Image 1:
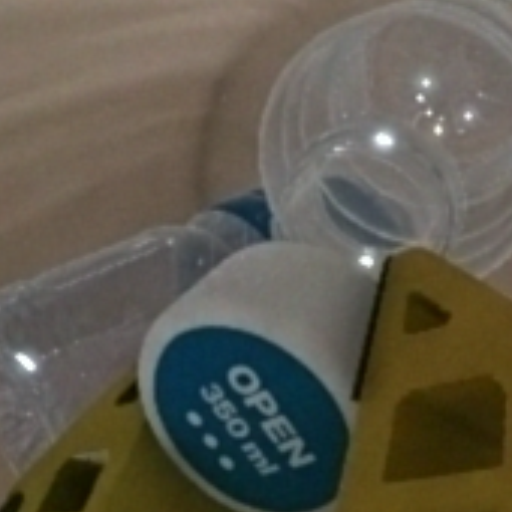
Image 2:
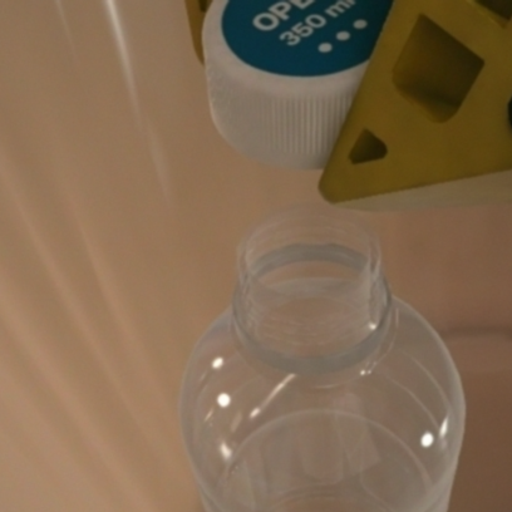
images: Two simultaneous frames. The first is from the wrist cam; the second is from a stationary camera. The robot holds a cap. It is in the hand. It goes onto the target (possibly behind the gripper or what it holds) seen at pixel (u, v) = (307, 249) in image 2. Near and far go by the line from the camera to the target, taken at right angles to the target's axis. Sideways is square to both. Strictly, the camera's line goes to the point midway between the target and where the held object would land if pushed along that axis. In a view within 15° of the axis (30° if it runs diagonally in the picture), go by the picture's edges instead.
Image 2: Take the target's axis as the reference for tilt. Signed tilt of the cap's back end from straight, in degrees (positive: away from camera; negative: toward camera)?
-8.6°
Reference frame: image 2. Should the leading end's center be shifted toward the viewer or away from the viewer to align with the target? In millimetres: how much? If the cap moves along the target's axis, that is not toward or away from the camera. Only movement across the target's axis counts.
2.6 mm toward
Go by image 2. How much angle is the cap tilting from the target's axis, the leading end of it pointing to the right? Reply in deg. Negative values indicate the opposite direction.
-2.0
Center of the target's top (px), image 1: (347, 243)
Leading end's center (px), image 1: (306, 357)
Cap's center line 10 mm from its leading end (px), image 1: (267, 402)
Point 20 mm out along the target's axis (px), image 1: (311, 300)
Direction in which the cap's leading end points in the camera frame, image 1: [0.40, -0.44, 0.80]
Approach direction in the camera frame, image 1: [0.26, -0.44, 0.86]
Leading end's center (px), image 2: (309, 95)
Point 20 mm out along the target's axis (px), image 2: (301, 162)
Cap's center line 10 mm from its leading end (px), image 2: (309, 42)
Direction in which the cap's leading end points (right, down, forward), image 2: [0.14, 0.53, 0.83]
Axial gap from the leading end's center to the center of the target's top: 30.8 mm
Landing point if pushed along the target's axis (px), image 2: (316, 238)
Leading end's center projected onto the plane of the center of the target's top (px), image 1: (363, 257)
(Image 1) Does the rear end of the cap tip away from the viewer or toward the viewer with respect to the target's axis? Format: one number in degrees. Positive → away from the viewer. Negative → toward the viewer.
+5.2
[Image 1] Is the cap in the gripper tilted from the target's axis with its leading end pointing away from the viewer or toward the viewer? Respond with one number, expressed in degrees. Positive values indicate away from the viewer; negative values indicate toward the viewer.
-5.2
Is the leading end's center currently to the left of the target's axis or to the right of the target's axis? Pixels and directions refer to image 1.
Right
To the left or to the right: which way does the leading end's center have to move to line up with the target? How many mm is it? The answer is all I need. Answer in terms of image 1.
3.1 mm left
